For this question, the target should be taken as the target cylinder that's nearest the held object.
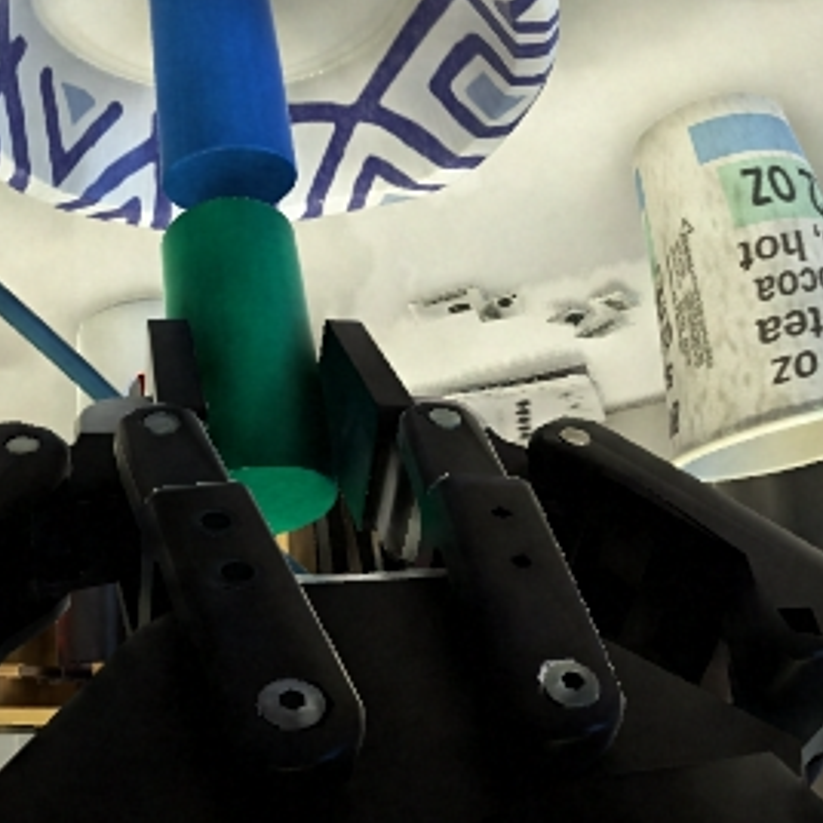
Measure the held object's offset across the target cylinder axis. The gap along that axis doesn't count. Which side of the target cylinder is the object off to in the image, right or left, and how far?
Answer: Left, 1.6 mm

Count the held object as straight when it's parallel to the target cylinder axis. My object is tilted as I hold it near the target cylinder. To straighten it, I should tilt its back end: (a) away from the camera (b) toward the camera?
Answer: a

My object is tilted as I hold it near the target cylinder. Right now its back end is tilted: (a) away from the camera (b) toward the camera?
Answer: b

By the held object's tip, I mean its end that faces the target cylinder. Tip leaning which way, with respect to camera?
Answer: Away from the camera.

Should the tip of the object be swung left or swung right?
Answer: It should be swung right.

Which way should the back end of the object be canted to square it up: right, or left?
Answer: It should be canted left.
